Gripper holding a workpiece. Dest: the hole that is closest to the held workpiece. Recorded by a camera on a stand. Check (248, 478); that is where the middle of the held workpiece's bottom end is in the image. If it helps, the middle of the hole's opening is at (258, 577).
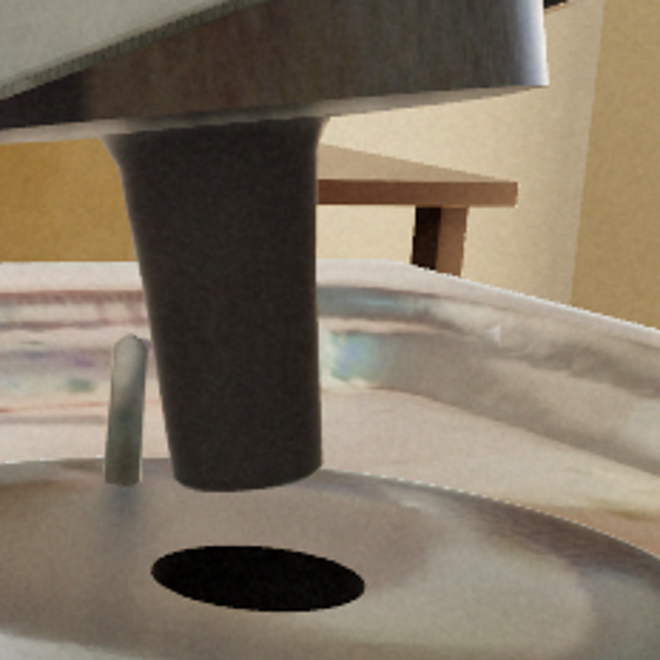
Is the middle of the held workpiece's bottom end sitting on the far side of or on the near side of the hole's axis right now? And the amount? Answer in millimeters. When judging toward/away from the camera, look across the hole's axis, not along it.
1.4 mm to the near side
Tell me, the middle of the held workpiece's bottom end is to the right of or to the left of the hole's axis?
Left
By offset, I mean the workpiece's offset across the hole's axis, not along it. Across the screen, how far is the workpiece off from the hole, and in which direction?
1.8 mm to the left
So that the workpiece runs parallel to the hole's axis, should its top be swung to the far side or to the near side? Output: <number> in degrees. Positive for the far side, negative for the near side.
-5
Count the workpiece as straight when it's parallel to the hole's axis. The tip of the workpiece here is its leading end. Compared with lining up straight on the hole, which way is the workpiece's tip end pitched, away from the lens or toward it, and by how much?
Toward the lens, 5°
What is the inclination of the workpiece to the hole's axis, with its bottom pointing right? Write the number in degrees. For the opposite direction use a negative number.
+10
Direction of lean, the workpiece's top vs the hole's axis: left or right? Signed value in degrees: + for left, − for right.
+10
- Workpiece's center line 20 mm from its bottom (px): (229, 273)
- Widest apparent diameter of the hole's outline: 215 px
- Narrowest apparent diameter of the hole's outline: 65 px
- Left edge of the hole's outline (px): (150, 568)
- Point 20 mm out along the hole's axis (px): (275, 380)
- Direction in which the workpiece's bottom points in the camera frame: [0.09, 0.99, 0.11]
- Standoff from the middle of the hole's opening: 10.3 mm
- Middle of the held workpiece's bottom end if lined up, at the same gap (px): (267, 476)
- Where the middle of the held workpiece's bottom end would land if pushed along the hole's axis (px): (240, 580)
